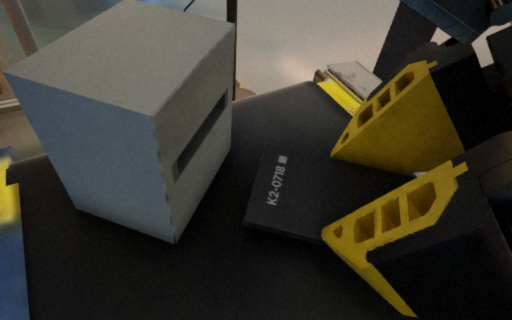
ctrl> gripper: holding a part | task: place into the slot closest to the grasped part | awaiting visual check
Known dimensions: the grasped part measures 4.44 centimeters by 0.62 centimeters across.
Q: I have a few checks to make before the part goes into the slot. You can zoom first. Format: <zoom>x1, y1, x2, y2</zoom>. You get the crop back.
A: <zoom>140, 10, 440, 310</zoom>
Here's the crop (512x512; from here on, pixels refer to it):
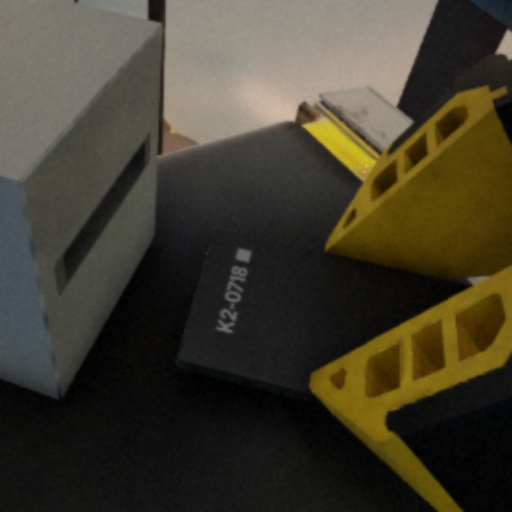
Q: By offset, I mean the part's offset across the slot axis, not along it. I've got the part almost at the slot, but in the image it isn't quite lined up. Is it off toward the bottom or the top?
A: bottom
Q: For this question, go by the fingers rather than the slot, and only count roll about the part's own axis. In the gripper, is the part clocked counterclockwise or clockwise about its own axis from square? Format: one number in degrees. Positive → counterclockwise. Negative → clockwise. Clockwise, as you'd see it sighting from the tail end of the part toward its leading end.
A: 13.2
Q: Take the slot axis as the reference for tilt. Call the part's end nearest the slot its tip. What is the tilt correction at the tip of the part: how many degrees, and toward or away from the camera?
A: 3.3° away from the camera
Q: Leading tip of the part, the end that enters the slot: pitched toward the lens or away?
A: Toward the lens
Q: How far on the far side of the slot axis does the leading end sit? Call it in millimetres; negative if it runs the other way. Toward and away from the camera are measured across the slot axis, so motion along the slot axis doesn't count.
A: 23
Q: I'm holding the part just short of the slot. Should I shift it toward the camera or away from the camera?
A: I should shift it toward the camera.
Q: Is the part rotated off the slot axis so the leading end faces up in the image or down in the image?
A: Down
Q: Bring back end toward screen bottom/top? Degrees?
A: Toward screen bottom, 3.5°
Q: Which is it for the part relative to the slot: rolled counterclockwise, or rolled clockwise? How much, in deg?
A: 12.8° counterclockwise
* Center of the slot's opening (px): [109, 205]
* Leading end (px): [196, 292]
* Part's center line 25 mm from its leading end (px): [282, 313]
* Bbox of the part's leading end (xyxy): [175, 225, 215, 367]
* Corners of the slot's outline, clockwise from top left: [145, 140], [144, 167], [66, 283], [62, 256]
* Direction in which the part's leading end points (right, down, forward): [-0.97, -0.23, 0.10]
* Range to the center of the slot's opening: 14.6 cm
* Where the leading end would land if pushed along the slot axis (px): [117, 267]
